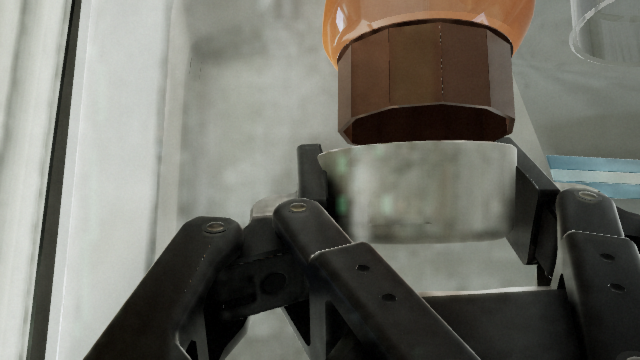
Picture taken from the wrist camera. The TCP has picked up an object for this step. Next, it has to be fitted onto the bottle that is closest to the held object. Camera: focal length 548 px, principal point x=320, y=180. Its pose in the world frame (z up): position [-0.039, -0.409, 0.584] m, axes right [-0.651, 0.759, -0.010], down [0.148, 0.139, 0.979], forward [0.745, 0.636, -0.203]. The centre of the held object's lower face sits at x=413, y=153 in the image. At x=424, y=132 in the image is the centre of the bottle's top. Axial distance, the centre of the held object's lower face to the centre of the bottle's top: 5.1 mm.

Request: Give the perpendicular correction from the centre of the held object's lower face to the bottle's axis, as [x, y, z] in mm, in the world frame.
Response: [-4.0, -0.2, 0.0]
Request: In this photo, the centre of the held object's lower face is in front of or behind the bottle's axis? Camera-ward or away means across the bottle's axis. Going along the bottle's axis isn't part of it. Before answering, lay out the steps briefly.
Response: Leading end at x=413, y=153, bottle at x=424, y=132
Gap along the axis ≈ 5.1 mm
Pushed straight on, it lands at x=413, y=135
Its miss has a component of 2.6 px away from the viewer
Scale that way ≈ 1.01 px/mm
Offset = 2.6 / 1.01 = 2.6 mm
Answer: Behind
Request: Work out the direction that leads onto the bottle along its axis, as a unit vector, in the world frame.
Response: [0.00, 0.00, -1.00]
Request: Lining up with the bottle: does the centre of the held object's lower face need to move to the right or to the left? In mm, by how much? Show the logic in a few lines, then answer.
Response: Leading end at x=413, y=153, bottle at x=424, y=132
Gap along the axis ≈ 5.1 mm
Pushed straight on, it lands at x=413, y=135
Its miss has a component of 10.9 px to the left
Scale that way ≈ 3.65 px/mm
Offset = 10.9 / 3.65 = 3.0 mm
Answer: Right, 3.0 mm
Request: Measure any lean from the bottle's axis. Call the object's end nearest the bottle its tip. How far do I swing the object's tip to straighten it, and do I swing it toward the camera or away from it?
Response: 8°, away from the camera
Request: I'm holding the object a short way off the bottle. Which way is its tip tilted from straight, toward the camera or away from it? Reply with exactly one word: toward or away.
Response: toward
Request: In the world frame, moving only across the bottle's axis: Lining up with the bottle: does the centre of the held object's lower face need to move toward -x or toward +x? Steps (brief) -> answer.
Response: Move to the right ≈ 3.0 mm, along [-0.78, 0.63, 0.00]
Move away from the viewer ≈ -2.6 mm, along [0.63, 0.78, 0.00]
x: 3.0 × -0.78 + -2.6 × 0.63 = -4.0 mm
Answer: -x
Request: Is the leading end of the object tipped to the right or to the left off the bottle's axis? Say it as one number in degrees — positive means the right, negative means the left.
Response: 0
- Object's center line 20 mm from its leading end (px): x=416, y=225
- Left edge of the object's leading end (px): x=318, y=157
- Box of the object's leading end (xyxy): [317, 140, 516, 162]
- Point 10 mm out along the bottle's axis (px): x=425, y=168
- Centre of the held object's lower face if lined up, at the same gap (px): x=424, y=150
